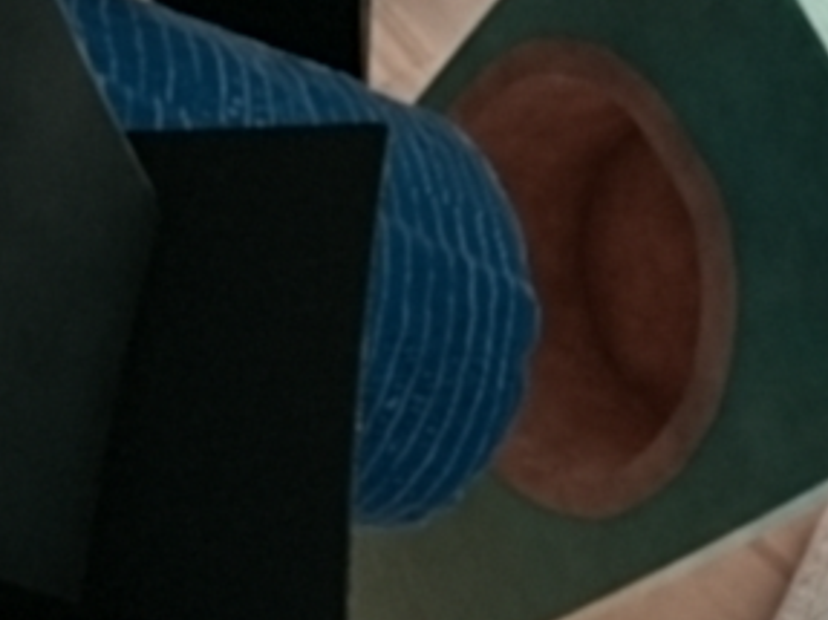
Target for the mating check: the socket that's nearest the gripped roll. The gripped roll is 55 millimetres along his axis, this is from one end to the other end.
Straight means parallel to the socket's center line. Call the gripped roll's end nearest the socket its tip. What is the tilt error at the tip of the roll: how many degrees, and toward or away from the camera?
4° away from the camera

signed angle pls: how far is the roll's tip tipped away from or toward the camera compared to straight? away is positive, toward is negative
+4°

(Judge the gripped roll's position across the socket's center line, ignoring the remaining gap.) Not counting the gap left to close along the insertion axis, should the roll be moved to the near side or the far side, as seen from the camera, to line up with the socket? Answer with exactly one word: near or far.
far

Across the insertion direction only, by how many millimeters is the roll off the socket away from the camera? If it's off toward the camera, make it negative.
-2.1 mm

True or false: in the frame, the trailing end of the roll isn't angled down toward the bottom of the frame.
True

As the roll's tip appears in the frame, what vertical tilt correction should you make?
Tip tilted up

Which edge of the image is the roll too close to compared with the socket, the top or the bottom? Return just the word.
bottom

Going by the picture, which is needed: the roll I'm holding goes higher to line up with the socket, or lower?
higher

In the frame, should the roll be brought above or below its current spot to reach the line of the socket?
Above
